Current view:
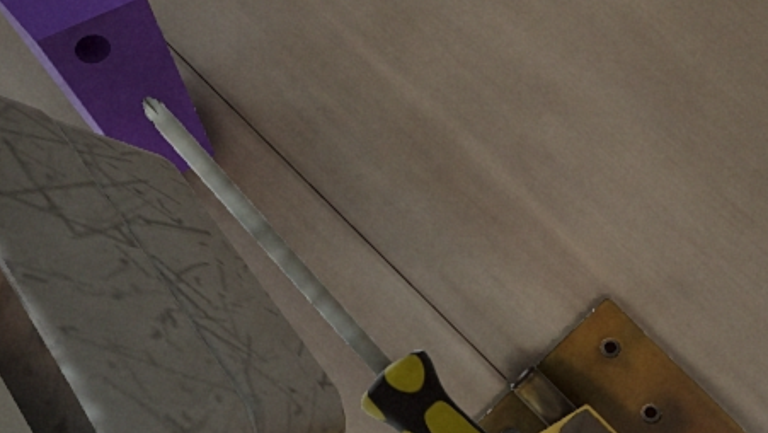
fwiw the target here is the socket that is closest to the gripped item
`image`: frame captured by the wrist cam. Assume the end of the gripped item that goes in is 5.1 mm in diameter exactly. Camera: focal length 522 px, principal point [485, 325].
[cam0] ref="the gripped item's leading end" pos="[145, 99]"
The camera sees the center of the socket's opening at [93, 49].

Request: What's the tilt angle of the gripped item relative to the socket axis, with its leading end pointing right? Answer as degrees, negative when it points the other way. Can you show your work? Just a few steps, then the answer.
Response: Leading end at [145, 99]
50 mm back along its center line: [276, 247]
If it were straight, that would be at [274, 247]
The difference has a component of 0.9 px right
At about 4.15 px/mm, that's 0.9 / 4.15 = 0.2 mm
Its rear end leans asin(0.2 / 50) = 0° that way
=> 0
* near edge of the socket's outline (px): [82, 37]
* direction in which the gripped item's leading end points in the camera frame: [-0.67, -0.75, 0.03]
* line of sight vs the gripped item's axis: 52°
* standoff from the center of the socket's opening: 16.2 mm
